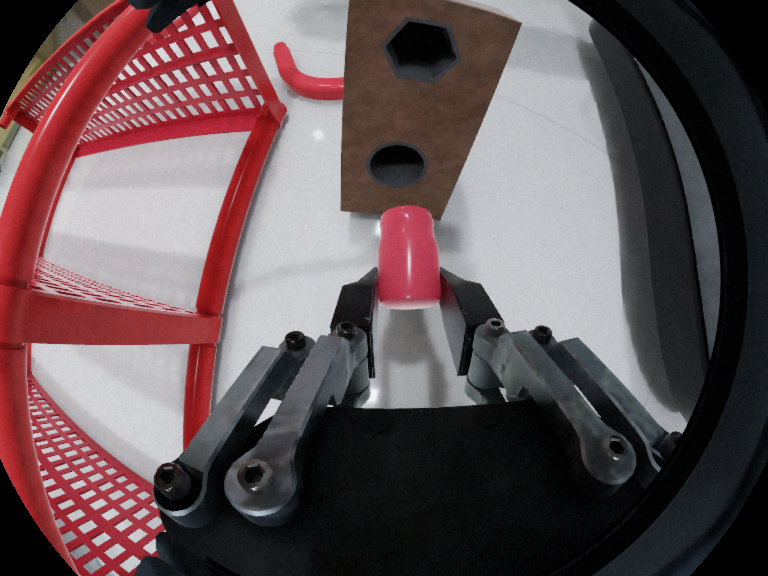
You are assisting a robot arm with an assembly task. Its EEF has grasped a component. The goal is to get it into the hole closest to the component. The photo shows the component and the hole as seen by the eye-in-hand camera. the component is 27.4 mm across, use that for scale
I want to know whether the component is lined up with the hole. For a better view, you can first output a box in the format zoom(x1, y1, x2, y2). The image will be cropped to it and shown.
zoom(300, 70, 540, 310)
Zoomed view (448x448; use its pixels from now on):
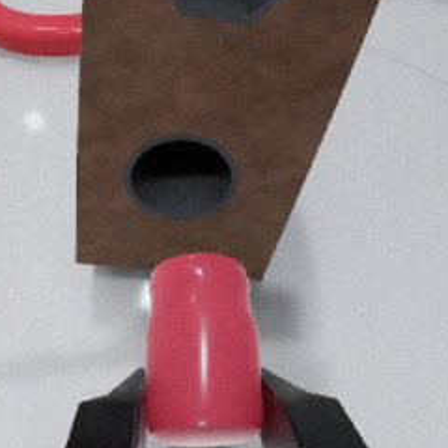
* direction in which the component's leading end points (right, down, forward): [-0.02, -0.98, 0.21]
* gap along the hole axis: 34 mm
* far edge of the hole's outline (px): (182, 215)

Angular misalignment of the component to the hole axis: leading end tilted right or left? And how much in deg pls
left, 1.3 degrees
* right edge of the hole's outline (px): (231, 179)
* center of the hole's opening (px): (181, 180)
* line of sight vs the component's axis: 64.2 degrees

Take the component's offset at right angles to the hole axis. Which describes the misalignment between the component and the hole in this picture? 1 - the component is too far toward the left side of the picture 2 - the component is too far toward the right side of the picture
2

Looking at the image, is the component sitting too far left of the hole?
No
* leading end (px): (198, 274)

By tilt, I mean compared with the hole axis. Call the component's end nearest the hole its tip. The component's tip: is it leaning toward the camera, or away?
toward

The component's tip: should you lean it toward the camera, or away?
away

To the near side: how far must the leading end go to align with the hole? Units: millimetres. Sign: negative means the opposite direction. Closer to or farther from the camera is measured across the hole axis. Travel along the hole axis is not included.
3

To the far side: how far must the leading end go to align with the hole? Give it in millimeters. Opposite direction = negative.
-3
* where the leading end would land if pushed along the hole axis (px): (194, 188)
